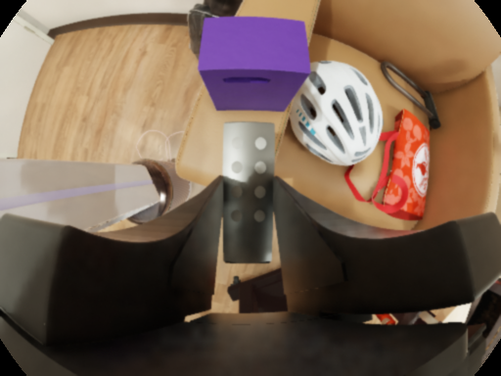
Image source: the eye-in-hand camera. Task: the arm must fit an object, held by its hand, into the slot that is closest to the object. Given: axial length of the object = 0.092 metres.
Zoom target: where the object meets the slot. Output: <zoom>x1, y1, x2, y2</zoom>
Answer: <zoom>120, 0, 420, 300</zoom>
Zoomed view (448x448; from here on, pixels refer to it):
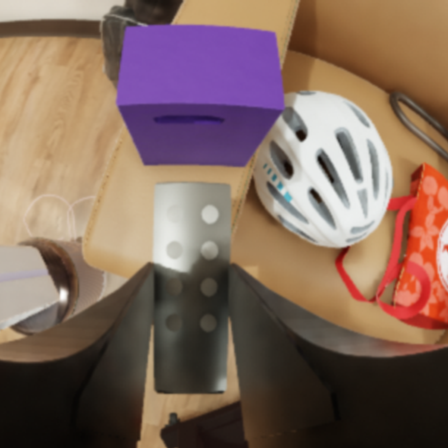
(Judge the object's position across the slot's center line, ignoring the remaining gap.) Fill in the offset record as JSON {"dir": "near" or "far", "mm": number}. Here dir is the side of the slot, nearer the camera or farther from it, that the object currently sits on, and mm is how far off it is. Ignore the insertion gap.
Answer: {"dir": "near", "mm": 4.8}
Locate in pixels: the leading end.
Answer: (192, 183)
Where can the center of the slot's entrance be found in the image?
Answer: (188, 119)
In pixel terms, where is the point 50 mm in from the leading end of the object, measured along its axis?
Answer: (191, 300)
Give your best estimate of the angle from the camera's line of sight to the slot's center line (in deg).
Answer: 63.8 degrees
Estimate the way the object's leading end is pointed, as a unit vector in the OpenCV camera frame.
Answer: [0.01, -1.00, -0.07]
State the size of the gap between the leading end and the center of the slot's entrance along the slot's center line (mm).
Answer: 33.1 mm
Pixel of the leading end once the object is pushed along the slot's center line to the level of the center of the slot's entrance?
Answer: (193, 115)
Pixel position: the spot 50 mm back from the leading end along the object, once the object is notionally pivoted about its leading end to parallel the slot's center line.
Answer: (191, 300)
